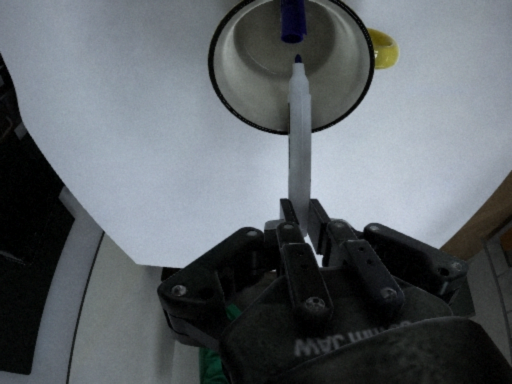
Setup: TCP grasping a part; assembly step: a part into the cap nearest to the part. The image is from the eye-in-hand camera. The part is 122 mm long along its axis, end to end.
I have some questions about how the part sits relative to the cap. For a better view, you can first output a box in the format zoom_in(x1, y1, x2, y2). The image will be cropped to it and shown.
zoom_in(250, 0, 350, 100)
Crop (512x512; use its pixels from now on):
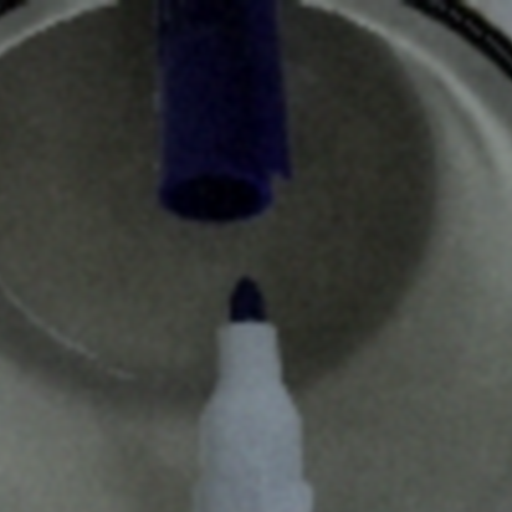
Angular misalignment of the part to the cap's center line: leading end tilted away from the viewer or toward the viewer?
toward
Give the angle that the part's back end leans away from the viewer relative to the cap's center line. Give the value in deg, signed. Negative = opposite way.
6.7
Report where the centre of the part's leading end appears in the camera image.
(245, 276)
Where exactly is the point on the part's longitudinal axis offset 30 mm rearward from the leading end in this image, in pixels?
(252, 498)
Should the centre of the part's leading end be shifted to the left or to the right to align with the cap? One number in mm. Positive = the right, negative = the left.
-3.8
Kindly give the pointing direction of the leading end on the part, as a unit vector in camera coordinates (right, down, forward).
[-0.01, -0.98, -0.19]
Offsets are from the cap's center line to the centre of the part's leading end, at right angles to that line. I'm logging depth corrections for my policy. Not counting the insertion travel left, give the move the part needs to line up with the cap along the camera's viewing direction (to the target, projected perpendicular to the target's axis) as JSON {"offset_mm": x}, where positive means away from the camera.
{"offset_mm": 5.9}
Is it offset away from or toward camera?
Toward
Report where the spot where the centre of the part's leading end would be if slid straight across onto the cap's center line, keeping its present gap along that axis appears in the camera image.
(216, 296)
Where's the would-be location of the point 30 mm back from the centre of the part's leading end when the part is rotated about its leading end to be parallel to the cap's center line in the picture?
(249, 491)
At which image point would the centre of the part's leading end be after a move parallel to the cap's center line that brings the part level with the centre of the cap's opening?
(242, 177)
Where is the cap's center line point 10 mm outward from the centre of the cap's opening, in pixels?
(216, 260)
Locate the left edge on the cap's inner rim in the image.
(166, 199)
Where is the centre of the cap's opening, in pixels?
(214, 198)
